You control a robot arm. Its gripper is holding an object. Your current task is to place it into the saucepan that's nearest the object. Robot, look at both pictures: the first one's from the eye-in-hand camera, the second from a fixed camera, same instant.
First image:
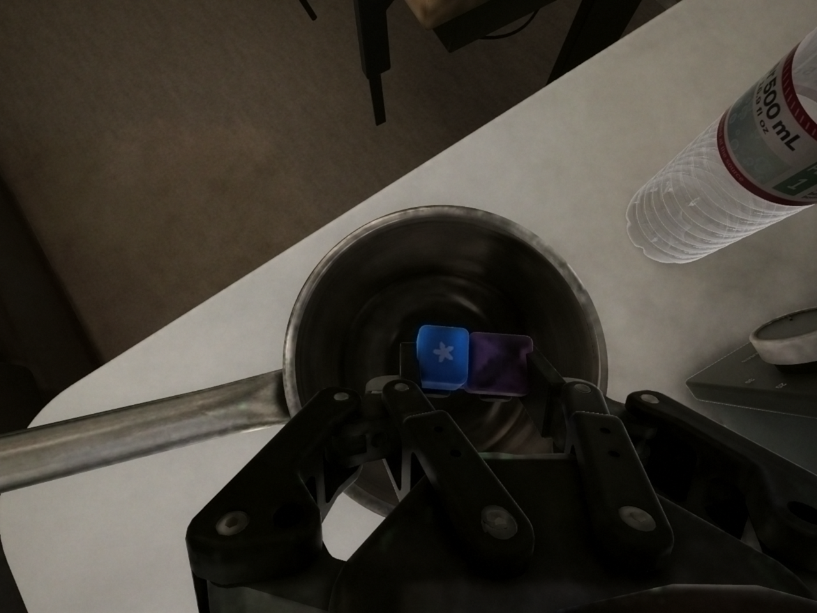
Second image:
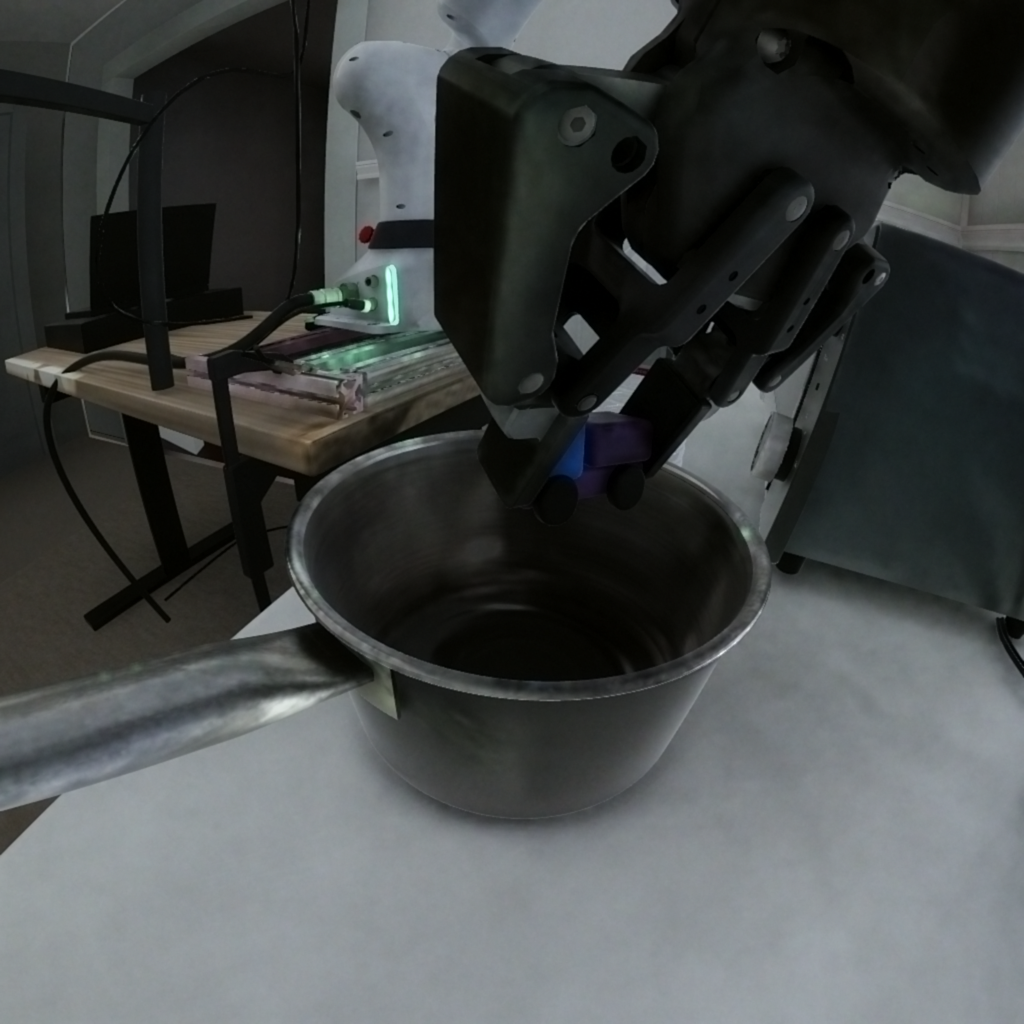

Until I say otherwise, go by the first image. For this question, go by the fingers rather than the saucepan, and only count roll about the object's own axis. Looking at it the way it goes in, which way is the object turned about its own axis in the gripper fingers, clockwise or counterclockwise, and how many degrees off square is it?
4° clockwise
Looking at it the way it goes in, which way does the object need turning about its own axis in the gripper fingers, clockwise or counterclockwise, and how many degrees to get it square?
4° counterclockwise
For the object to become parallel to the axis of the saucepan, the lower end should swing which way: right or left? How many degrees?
right, 4 degrees
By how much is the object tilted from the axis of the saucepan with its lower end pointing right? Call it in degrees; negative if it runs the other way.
-4
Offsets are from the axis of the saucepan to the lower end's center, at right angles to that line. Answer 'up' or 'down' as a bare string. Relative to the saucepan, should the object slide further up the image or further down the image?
up
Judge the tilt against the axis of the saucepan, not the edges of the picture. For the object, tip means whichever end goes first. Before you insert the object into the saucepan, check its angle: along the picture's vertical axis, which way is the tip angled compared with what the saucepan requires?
Down
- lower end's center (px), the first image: [462, 371]
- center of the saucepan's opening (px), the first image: [444, 354]
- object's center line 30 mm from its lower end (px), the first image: [475, 356]
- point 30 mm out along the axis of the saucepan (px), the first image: [449, 347]
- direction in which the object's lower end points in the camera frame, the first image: [-0.05, 0.35, 0.93]
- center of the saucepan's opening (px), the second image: [532, 510]
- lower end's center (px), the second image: [569, 506]
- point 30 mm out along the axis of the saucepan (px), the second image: [539, 422]
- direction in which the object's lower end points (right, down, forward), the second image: [-0.02, 0.94, 0.33]
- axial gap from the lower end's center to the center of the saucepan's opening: 3 mm
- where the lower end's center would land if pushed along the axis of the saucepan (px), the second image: [568, 515]
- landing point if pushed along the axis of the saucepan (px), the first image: [461, 371]
